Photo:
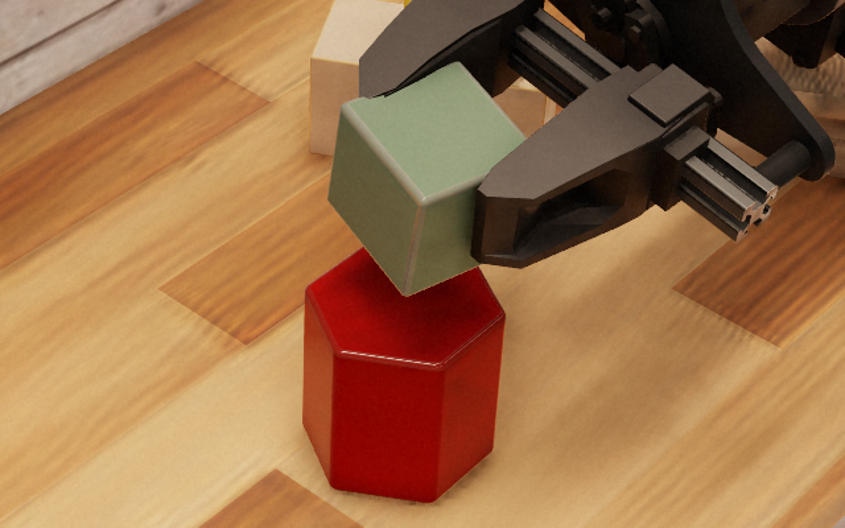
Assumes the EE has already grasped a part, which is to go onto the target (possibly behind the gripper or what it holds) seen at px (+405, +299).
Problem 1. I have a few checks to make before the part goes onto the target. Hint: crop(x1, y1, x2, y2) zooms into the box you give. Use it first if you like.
crop(190, 60, 620, 490)
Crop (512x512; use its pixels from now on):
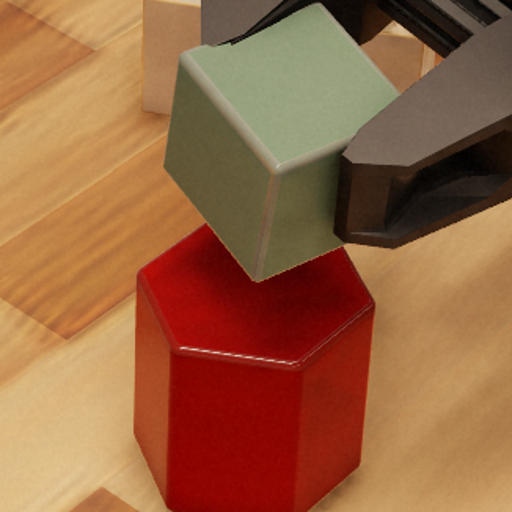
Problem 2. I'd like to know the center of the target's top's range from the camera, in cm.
44.8 cm
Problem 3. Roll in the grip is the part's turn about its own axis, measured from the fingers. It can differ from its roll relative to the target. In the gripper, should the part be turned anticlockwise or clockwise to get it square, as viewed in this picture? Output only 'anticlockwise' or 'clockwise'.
anticlockwise
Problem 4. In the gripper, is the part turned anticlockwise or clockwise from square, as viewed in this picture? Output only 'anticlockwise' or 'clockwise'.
clockwise
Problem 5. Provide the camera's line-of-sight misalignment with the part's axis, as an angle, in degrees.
42
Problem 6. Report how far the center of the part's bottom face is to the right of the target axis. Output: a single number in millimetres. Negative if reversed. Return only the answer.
2.5
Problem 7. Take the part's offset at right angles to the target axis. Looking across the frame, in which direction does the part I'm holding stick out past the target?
To the right.
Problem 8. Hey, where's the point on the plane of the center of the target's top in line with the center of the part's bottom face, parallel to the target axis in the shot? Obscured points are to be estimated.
(271, 277)
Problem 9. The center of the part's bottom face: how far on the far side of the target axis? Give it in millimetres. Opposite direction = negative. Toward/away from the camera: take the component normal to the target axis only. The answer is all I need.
2.4
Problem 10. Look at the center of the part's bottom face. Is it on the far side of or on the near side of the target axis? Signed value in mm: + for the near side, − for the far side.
-2.4
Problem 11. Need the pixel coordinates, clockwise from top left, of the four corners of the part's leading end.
(158, 168), (297, 113), (393, 227), (253, 287)
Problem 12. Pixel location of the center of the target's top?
(256, 285)
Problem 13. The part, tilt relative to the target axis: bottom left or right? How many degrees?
6° left
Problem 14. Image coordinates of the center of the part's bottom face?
(276, 197)
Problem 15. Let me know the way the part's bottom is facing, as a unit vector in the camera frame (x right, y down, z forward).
[-0.14, 0.64, 0.75]
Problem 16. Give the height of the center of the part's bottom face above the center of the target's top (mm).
18.2
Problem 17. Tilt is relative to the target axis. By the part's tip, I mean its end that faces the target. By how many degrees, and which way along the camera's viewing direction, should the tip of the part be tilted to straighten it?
9° toward the camera
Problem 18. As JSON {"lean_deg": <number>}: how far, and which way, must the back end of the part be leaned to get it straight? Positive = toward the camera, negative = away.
{"lean_deg": -9}
